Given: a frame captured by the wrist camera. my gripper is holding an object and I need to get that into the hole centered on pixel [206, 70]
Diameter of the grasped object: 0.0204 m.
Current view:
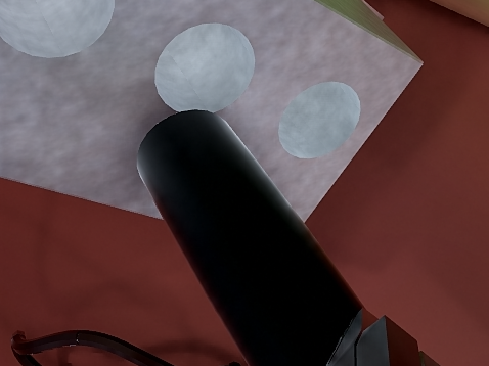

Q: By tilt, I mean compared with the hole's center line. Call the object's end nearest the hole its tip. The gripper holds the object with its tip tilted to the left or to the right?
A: The tip is tilted to the left.

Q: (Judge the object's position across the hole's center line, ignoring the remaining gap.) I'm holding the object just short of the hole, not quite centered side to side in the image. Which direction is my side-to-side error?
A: Leftward.

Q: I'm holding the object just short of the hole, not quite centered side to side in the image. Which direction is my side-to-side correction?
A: Rightward.

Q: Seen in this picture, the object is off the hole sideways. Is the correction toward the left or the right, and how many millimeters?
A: Toward the right, 12 mm
